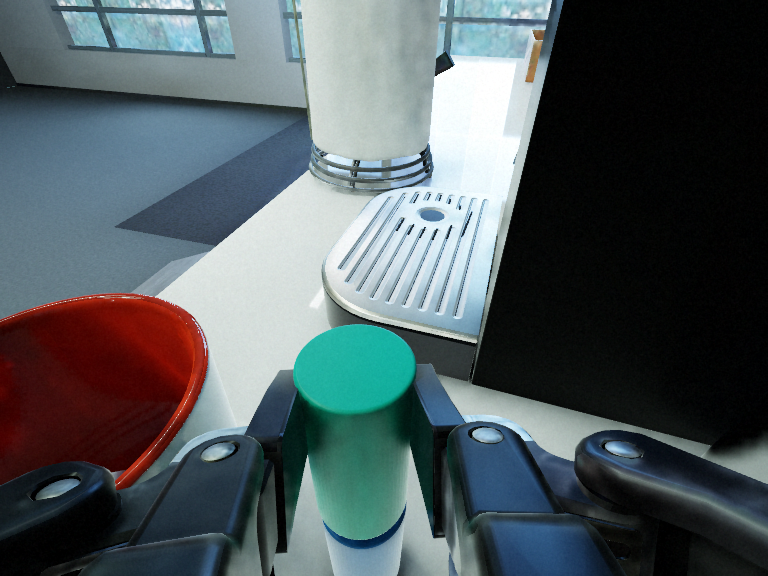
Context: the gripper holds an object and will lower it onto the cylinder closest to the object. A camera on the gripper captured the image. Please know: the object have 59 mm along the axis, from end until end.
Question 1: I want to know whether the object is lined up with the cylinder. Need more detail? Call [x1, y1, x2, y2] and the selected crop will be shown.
[220, 266, 530, 576]
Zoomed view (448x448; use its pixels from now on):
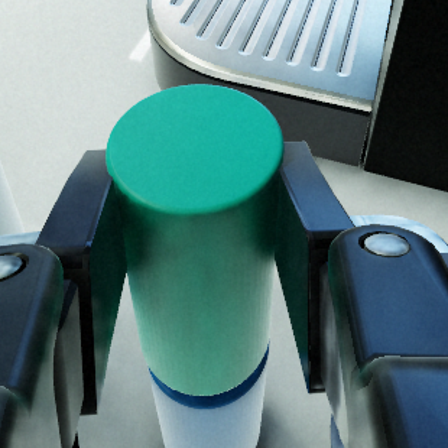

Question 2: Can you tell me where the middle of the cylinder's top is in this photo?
(207, 335)

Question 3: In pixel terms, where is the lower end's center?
(205, 325)

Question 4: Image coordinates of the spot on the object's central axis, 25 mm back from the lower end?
(201, 260)

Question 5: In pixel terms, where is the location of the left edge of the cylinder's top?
(143, 342)

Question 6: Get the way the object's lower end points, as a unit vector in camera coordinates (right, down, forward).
[-0.01, 0.82, 0.57]

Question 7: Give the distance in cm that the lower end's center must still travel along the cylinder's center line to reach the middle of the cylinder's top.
0.7 cm

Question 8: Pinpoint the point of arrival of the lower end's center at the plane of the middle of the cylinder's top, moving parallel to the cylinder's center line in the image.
(206, 338)

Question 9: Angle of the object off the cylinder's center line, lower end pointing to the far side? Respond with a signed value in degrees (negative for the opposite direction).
-4

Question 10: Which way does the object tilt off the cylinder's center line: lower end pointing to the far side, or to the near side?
Near side

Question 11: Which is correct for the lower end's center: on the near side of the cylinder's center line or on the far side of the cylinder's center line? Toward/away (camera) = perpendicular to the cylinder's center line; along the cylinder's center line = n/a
Near side

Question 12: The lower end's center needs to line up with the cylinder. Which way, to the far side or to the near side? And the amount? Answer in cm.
0.1 cm to the far side
